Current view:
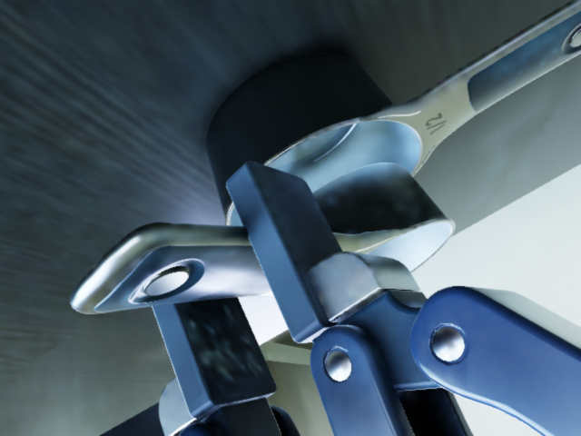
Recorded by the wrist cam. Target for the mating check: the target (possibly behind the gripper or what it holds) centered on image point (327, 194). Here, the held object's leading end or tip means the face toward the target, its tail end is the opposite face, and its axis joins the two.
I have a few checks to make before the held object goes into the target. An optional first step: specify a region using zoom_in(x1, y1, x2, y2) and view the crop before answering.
zoom_in(150, 10, 470, 330)
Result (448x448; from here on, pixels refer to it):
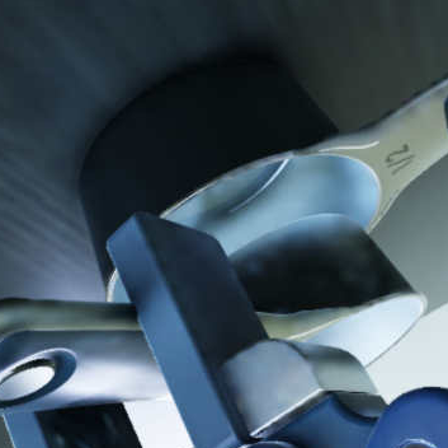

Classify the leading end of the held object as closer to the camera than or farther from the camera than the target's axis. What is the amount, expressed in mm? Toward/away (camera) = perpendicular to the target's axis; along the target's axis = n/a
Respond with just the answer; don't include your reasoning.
5.4 mm farther

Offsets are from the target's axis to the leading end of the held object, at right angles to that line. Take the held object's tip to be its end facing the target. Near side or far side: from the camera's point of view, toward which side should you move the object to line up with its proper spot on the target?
Near side

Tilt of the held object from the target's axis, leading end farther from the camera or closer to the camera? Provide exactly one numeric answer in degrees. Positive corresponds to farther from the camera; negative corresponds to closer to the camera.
-3.7

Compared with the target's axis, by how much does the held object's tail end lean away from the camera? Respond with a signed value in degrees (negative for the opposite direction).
3.7

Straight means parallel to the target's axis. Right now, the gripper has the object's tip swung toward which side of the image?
Left

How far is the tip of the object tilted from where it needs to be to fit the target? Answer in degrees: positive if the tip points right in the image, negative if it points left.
-3.5°

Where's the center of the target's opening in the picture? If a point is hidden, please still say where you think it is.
(248, 258)

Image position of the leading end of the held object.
(262, 282)

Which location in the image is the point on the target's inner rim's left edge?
(123, 325)

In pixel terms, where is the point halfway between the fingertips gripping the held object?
(100, 298)

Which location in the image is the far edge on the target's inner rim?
(274, 306)

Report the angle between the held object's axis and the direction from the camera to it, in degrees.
69.2

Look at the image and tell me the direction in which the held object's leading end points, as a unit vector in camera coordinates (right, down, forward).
[-0.46, -0.80, 0.39]

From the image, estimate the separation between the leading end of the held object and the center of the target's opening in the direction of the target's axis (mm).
4.8

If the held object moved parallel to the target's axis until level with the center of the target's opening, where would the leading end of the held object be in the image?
(254, 266)

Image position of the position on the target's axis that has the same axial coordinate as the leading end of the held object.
(257, 274)

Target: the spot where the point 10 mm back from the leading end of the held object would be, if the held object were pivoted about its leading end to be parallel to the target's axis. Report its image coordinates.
(280, 315)
